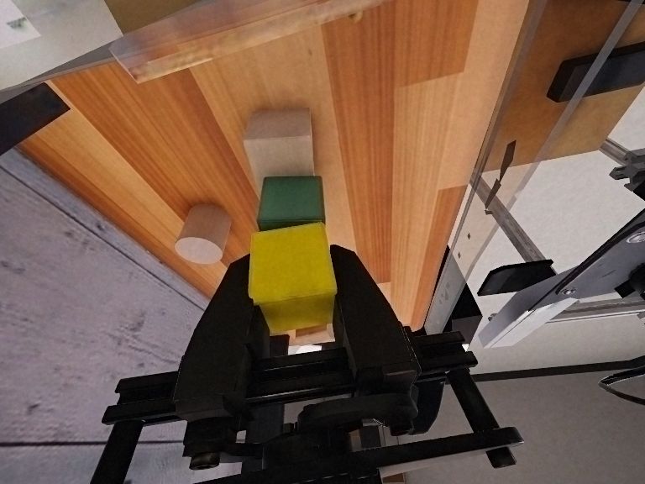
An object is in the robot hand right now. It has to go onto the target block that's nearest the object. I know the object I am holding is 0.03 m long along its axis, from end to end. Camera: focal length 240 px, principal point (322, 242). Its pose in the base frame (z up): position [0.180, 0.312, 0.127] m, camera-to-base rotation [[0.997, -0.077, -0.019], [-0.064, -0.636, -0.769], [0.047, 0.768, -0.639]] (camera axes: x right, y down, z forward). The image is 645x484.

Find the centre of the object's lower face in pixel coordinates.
(293, 247)
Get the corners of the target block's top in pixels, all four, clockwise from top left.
(254, 220), (326, 218), (324, 260), (267, 262)
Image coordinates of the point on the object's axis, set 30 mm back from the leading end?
(299, 313)
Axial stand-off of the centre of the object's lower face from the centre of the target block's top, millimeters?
3.2 mm
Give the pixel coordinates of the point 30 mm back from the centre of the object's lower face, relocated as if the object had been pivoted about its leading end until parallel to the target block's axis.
(291, 314)
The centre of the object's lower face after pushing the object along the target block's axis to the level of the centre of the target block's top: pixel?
(293, 241)
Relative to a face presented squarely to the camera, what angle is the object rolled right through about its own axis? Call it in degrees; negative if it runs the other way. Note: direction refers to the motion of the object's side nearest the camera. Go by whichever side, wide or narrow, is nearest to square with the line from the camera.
-7
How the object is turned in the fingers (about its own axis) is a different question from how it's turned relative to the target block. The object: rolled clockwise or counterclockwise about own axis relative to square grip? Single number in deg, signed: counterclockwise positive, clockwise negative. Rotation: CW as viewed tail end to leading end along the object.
6
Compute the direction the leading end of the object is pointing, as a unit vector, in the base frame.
[-0.09, 0.01, -1.00]
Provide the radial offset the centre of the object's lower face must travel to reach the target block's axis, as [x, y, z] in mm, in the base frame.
[-0.1, -0.3, 0.0]
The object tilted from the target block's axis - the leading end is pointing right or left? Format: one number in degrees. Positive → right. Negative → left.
-5
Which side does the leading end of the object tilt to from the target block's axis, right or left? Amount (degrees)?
left, 5°
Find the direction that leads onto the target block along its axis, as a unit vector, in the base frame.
[0.00, 0.00, -1.00]
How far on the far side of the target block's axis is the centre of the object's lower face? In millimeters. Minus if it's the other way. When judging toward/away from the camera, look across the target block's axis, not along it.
-0.3
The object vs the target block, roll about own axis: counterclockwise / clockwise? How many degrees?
counterclockwise, 5°
